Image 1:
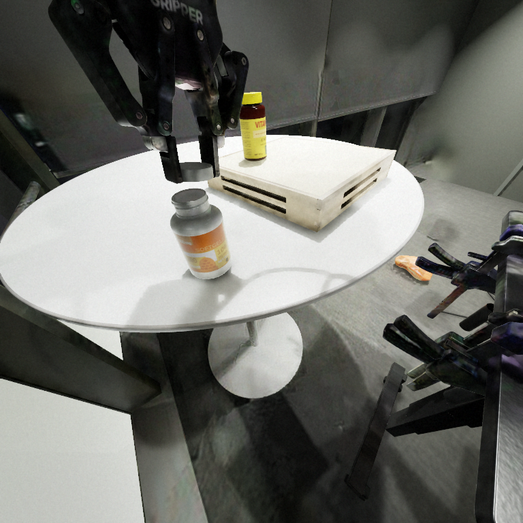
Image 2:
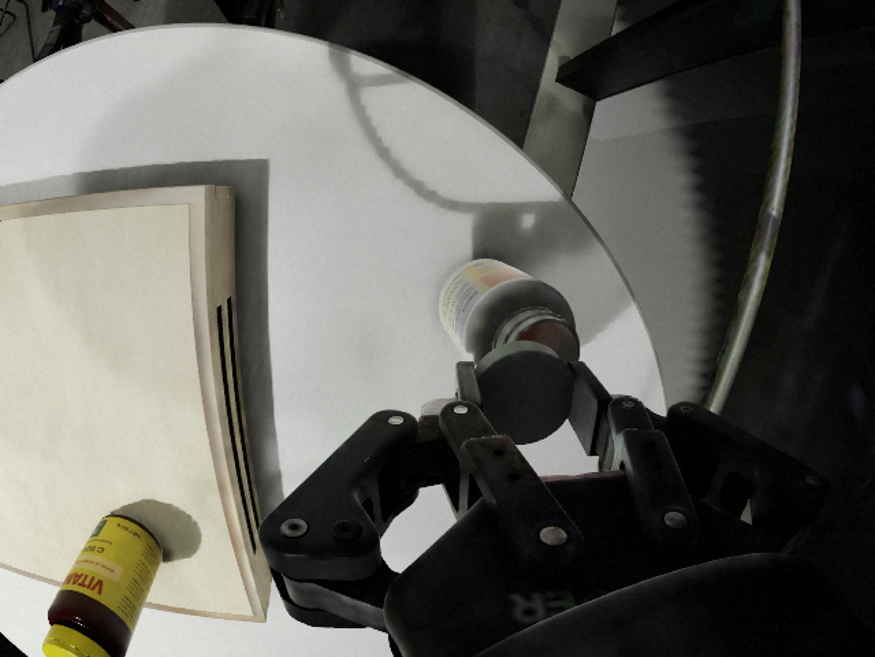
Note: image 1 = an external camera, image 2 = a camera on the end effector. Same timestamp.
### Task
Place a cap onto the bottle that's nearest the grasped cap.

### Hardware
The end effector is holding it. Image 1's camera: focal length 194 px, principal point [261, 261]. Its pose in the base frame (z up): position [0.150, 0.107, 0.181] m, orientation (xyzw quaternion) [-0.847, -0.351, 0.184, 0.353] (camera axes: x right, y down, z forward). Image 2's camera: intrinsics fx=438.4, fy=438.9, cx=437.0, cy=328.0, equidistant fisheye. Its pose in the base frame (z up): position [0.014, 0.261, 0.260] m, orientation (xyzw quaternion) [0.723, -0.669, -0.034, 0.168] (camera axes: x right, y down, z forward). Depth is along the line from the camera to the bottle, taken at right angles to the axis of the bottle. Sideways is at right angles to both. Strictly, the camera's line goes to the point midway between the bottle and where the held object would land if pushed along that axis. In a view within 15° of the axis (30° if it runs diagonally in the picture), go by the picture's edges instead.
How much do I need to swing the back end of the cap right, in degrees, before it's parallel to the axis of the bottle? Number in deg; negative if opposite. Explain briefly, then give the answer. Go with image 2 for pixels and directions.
Leading end at [519, 388]
10 mm back along its center line: [524, 399]
If it were straight, that would be at [528, 399]
The difference has a component of 3.0 px left
At about 2.65 px/mm, that's 3.0 / 2.65 = 1.1 mm
Its back end leans asin(1.1 / 10) = 6° that way, so its leading end points right
Final answer: 6

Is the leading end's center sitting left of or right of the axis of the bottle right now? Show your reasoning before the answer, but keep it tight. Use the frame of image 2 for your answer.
Leading end at [519, 388], bottle at [544, 358]
Gap along the axis ≈ 11.7 mm
Pushed straight on, it lands at [510, 376]
Its miss has a component of 38.0 px left
Scale that way ≈ 2.36 px/mm
Offset = 38.0 / 2.36 = 16.1 mm
Final answer: left

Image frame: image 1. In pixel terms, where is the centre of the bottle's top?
[188, 194]

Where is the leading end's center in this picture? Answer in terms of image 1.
[193, 177]

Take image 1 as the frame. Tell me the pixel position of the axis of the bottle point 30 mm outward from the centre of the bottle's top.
[178, 163]

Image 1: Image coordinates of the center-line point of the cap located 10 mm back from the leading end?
[192, 166]

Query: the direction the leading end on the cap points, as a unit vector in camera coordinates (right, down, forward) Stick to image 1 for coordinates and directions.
[-0.04, 0.81, 0.59]

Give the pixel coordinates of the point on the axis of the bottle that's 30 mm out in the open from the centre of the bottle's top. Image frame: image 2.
[576, 386]

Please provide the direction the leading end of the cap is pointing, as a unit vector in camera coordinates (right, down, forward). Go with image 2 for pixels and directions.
[-0.02, -0.30, 0.96]

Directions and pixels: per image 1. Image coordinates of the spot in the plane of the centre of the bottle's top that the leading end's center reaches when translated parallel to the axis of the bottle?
[196, 188]
